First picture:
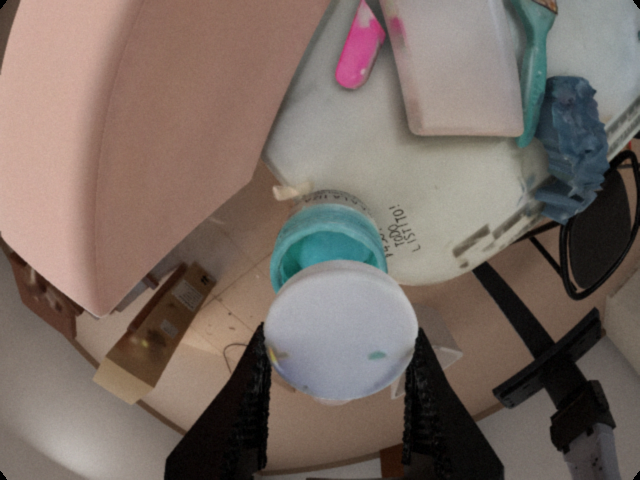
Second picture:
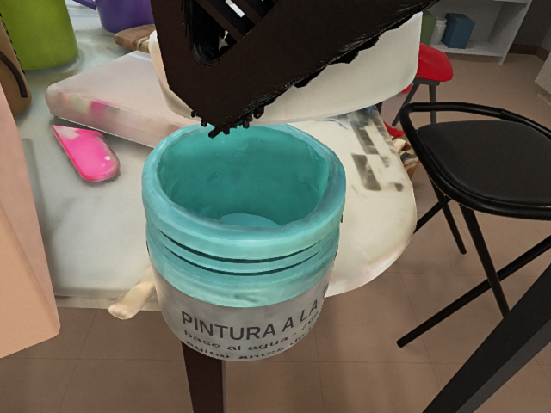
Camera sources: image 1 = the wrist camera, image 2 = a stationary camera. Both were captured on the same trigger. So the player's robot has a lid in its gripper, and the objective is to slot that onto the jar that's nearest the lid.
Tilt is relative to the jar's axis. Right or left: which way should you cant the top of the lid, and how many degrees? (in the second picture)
Right, 11.0 degrees
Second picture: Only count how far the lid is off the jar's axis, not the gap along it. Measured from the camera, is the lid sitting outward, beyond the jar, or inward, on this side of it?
Outward
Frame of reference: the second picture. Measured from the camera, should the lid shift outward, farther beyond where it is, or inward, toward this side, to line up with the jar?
Inward
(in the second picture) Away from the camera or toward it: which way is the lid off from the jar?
away
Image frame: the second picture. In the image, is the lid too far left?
No
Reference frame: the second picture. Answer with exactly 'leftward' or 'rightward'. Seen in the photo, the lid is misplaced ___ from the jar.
rightward
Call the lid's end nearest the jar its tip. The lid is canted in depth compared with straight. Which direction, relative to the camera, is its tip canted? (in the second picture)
Toward the camera
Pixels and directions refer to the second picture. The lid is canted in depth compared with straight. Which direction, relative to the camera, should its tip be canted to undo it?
Away from the camera
